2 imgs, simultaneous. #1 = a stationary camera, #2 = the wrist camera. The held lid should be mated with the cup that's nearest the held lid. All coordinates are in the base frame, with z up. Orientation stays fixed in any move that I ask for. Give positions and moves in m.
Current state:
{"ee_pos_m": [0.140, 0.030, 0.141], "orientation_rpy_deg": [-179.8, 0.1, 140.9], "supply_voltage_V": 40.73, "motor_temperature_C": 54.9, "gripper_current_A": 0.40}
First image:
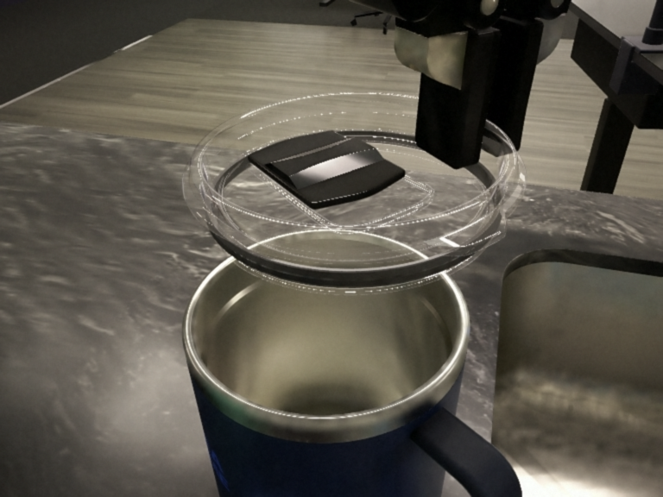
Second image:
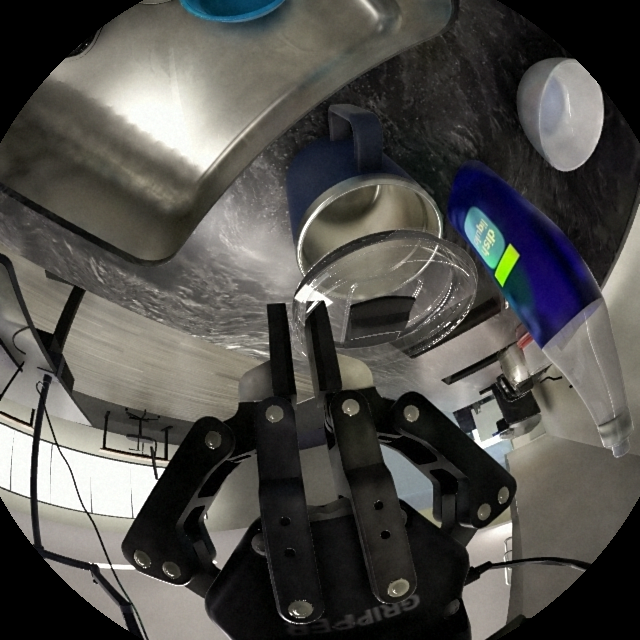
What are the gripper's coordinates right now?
[0.140, 0.030, 0.141]
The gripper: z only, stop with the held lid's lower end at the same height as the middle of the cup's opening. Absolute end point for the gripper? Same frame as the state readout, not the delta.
[0.140, 0.030, 0.107]
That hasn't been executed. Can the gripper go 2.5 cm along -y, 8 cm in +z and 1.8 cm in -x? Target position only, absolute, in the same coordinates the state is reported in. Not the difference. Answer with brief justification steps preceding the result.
Now at [0.140, 0.030, 0.141]
Move by [-0.018, -0.025, 0.080]
x: 0.140 - 0.018 = 0.122
y: 0.030 - 0.025 = 0.005
z: 0.141 + 0.080 = 0.221
Answer: [0.122, 0.005, 0.221]
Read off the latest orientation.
[-179.8, 0.1, 140.9]
